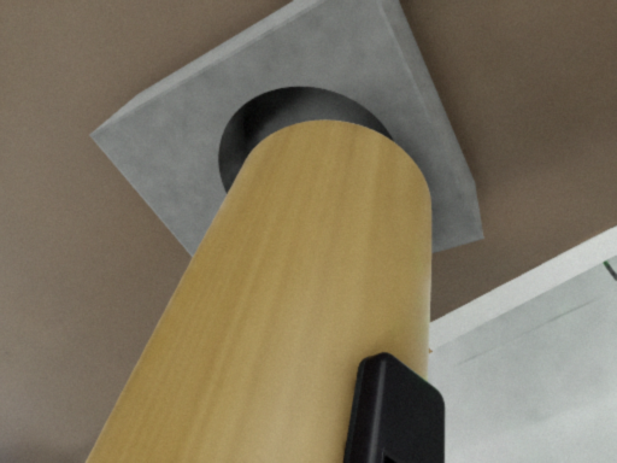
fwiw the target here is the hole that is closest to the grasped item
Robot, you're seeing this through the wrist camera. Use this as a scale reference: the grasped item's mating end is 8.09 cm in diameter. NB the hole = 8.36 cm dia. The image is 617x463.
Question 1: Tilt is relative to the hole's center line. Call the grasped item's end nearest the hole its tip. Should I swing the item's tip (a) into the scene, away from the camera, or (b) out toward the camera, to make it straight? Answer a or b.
a
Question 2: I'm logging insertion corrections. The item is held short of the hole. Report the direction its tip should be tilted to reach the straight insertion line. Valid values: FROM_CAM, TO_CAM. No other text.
FROM_CAM
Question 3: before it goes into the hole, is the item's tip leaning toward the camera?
yes
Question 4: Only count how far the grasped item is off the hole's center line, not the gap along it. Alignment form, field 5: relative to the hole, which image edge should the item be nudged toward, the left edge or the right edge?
Left edge
